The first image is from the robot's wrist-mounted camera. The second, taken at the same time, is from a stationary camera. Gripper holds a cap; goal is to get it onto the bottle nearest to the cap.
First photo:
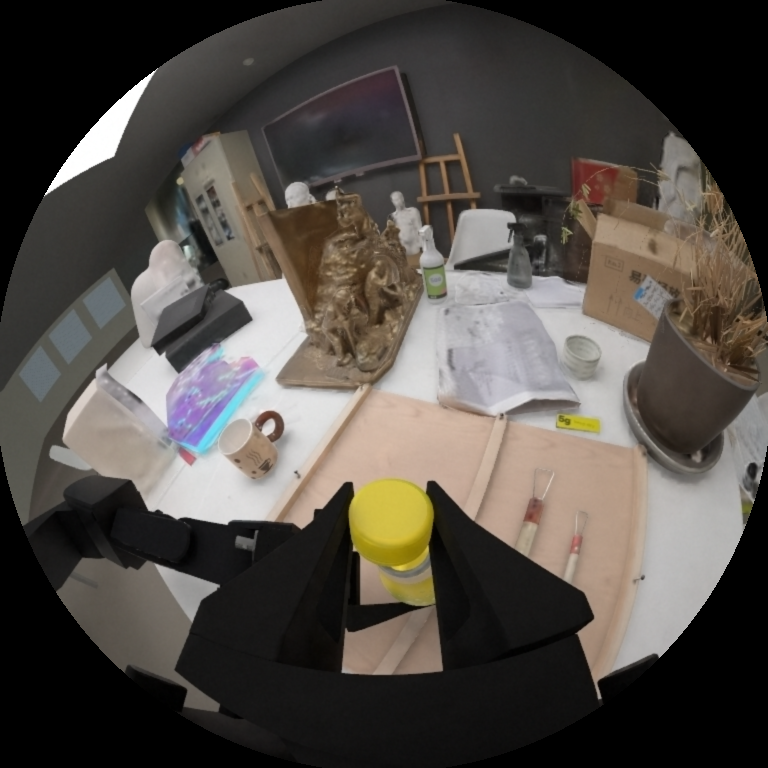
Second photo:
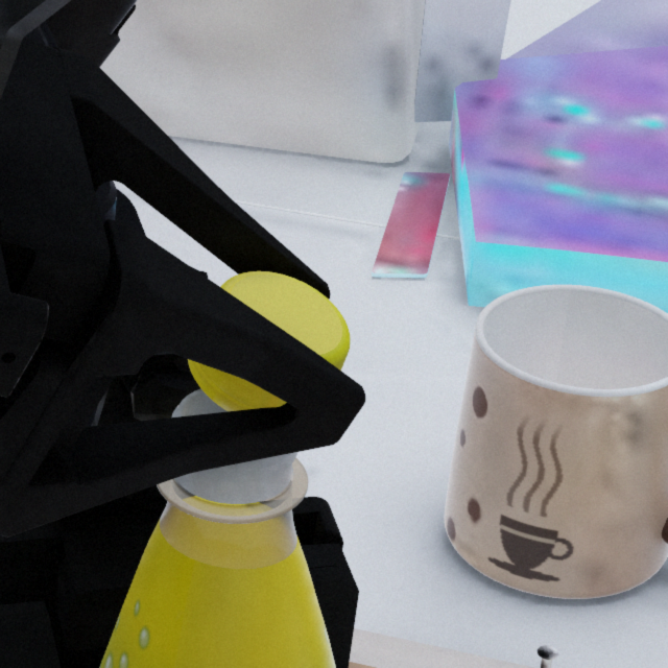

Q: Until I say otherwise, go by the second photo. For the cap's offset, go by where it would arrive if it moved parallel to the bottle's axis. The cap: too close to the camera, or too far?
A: Too far
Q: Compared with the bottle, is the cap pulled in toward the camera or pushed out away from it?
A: Pushed out
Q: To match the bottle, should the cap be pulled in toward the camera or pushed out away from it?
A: Pulled in
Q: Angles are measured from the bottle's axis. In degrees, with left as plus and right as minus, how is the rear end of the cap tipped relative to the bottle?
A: -17°
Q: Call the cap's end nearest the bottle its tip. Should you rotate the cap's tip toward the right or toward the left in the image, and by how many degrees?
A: Toward the right, 17°
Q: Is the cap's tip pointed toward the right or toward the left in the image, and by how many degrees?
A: Toward the left, 17°
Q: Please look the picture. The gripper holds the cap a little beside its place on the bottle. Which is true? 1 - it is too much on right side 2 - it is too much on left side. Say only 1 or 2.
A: 1
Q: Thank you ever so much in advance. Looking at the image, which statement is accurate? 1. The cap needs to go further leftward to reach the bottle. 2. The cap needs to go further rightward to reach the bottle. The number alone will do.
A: 1
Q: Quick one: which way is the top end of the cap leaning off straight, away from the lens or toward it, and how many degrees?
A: Toward the lens, 9°
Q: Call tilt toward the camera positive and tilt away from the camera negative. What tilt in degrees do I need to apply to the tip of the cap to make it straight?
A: +9°
